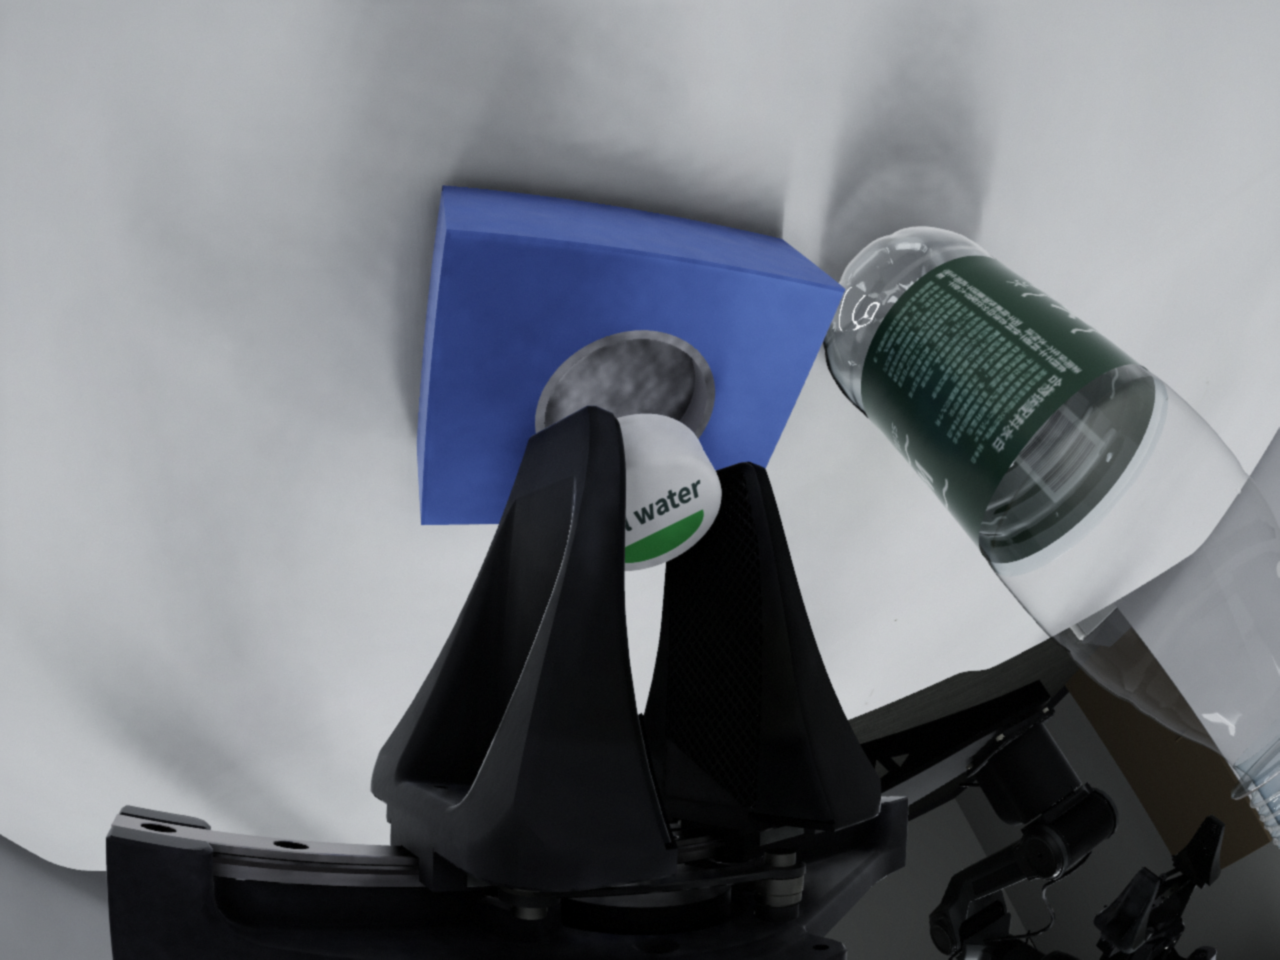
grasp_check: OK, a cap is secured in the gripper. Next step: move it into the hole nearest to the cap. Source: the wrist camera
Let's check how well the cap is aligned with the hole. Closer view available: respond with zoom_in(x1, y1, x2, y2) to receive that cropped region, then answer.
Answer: zoom_in(460, 260, 780, 580)
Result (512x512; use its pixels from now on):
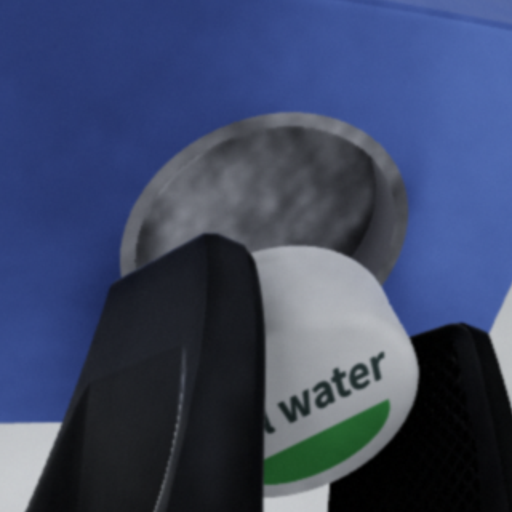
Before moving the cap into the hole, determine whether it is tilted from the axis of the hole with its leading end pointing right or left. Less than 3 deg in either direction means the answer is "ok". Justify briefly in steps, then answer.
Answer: Leading end at [271, 348]
10 mm back along its center line: [295, 402]
If it were straight, that would be at [295, 402]
The difference has a component of 0.1 px right
At about 8.42 px/mm, that's 0.1 / 8.42 = 0.0 mm
Its back end leans asin(0.0 / 10) = 0° that way
Answer: ok
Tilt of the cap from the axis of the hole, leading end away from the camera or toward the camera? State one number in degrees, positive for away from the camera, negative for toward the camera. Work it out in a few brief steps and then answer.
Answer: Leading end at [271, 348]
10 mm back along its center line: [295, 402]
If it were straight, that would be at [295, 402]
The difference has a component of 0.1 px away from the camera
At about 5.63 px/mm, that's 0.1 / 5.63 = 0.0 mm
Its back end leans asin(0.0 / 10) = 0° that way
Answer: 0
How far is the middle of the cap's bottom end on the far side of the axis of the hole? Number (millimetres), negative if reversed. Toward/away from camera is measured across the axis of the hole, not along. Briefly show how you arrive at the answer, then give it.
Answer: Leading end at [271, 348], hole at [268, 245]
Gap along the axis ≈ 16.7 mm
Pushed straight in, it lands at [237, 269]
Its miss has a component of 8.9 px away from the camera
Scale that way ≈ 5.61 px/mm
Offset = 8.9 / 5.61 = 1.6 mm
Answer: 1.6
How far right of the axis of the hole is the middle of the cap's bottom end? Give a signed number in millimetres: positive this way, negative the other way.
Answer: -5.3
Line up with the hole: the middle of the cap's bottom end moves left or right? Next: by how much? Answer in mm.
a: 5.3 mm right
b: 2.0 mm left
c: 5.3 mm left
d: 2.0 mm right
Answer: a
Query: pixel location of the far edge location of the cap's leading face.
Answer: [307, 421]
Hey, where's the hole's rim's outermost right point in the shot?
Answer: [391, 190]
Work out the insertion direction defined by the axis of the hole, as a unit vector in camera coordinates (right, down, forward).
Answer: [-0.29, -0.65, 0.70]
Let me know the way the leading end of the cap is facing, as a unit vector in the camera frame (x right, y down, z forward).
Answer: [-0.29, -0.65, 0.70]
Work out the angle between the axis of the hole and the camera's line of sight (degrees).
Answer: 39 deg
